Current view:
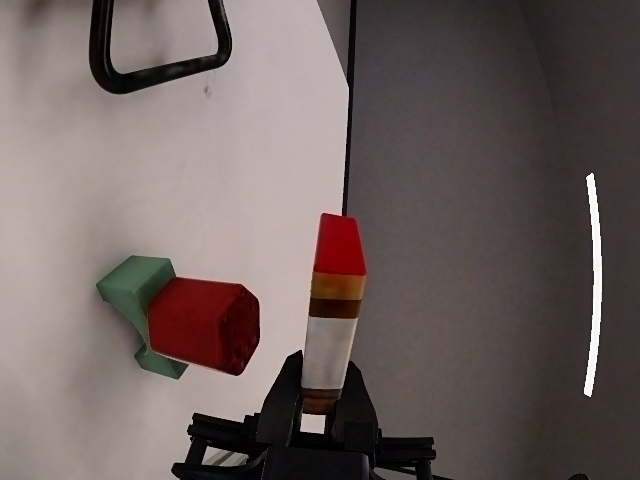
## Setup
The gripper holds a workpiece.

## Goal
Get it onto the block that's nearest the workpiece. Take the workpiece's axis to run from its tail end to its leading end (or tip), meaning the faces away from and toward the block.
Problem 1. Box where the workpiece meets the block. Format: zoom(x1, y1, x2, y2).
zoom(150, 150, 430, 430)
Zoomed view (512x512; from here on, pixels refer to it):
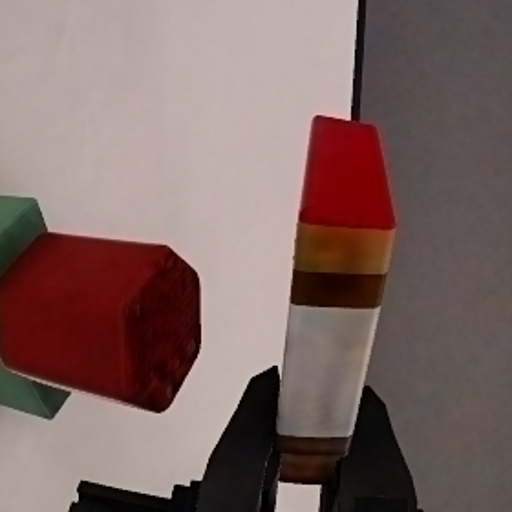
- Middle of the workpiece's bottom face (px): (289, 302)
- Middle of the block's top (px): (169, 330)
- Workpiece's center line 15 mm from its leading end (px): (353, 309)
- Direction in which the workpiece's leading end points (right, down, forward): [-0.99, -0.11, 0.00]
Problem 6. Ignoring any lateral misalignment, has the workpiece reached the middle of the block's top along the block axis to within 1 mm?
No
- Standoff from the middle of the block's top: 30 mm
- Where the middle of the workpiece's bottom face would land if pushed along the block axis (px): (173, 288)
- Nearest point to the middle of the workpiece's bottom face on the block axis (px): (284, 347)
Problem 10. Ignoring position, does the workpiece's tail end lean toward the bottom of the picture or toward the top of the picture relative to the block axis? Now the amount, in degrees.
0°
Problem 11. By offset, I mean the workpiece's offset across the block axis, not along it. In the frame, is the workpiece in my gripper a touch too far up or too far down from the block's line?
up
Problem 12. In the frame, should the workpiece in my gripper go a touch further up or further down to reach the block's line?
down
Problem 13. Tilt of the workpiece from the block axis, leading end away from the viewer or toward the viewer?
Toward
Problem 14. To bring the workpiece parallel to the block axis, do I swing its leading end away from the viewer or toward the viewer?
Away
